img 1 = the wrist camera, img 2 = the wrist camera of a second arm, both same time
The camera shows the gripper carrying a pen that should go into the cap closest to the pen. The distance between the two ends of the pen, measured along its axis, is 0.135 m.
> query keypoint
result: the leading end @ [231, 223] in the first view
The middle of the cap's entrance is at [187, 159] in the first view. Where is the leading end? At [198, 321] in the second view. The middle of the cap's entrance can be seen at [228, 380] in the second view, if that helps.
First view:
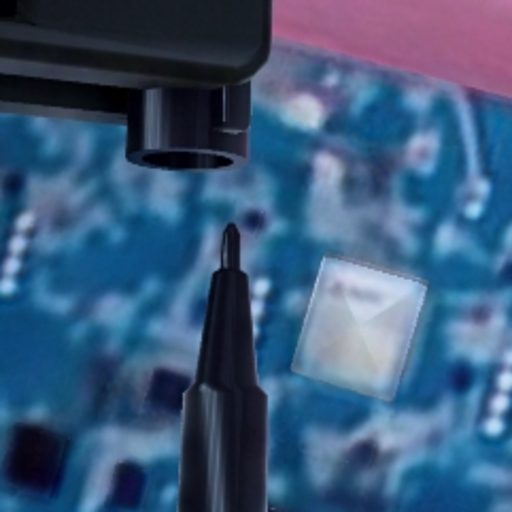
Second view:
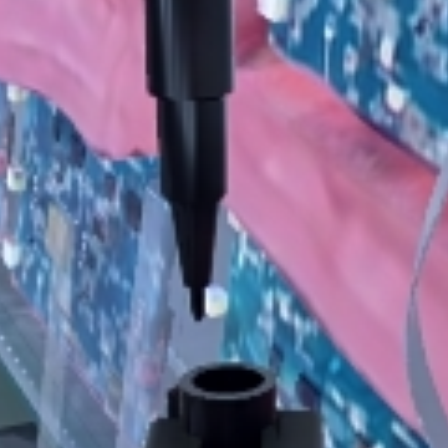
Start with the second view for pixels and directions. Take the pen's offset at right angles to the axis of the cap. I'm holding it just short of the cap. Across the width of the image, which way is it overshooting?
To the left.
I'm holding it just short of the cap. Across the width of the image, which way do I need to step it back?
To the right.
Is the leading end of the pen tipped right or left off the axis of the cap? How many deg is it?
0 degrees
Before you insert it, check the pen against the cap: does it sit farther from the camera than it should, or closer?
Farther
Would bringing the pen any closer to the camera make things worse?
No
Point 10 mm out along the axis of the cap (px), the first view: [182, 271]
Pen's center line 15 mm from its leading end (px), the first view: [225, 394]
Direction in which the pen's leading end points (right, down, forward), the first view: [0.03, -1.00, 0.07]
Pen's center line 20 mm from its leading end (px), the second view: [192, 149]
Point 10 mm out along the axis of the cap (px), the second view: [224, 297]
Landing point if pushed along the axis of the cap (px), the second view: [200, 369]
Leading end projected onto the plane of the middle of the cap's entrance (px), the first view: [234, 157]
